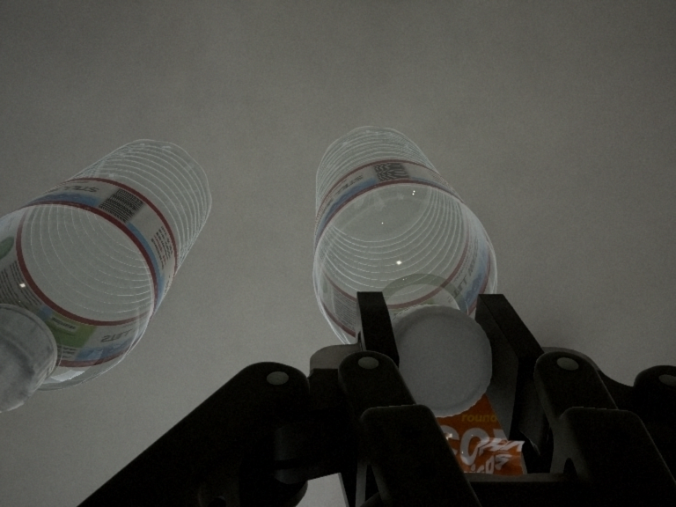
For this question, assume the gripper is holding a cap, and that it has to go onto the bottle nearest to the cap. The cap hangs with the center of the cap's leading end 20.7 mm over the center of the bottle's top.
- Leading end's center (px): [429, 356]
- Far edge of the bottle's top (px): [433, 361]
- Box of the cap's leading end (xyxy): [377, 304, 480, 409]
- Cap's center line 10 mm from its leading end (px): [436, 359]
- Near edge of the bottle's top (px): [405, 277]
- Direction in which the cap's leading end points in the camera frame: [-0.03, 0.08, 1.00]
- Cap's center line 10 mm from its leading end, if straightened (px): [435, 376]
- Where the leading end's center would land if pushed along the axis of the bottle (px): [417, 321]
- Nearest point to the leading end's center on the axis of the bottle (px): [431, 355]
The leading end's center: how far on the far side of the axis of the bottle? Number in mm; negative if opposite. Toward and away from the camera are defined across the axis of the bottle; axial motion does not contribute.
0.2
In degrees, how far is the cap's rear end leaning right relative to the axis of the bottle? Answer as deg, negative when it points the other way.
8
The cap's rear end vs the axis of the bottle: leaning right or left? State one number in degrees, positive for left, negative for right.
-8
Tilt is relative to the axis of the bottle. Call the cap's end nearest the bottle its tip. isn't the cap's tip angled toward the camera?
no
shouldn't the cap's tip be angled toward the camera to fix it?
yes
